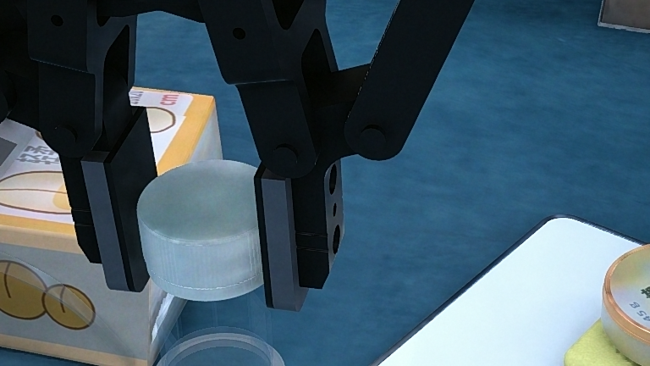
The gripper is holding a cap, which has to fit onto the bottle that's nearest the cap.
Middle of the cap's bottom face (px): (214, 257)
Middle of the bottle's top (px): (213, 316)
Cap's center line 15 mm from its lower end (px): (208, 203)
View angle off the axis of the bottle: 52°
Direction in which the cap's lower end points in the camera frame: [0.05, 0.81, 0.58]
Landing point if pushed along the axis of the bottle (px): (219, 307)

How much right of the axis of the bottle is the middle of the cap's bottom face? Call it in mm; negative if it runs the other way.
1.4

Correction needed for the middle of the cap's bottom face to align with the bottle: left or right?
Left

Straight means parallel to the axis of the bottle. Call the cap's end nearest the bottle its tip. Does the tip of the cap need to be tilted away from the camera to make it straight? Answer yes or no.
no

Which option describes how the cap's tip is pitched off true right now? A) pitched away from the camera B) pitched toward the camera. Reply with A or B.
A

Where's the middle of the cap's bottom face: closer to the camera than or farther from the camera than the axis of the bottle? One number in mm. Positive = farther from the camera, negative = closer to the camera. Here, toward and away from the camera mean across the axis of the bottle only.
3.4

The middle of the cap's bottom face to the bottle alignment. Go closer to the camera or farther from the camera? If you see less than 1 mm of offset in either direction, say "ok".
Closer

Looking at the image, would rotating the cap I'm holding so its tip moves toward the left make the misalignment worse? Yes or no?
No

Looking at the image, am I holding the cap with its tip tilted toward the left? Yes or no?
No
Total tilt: 3°
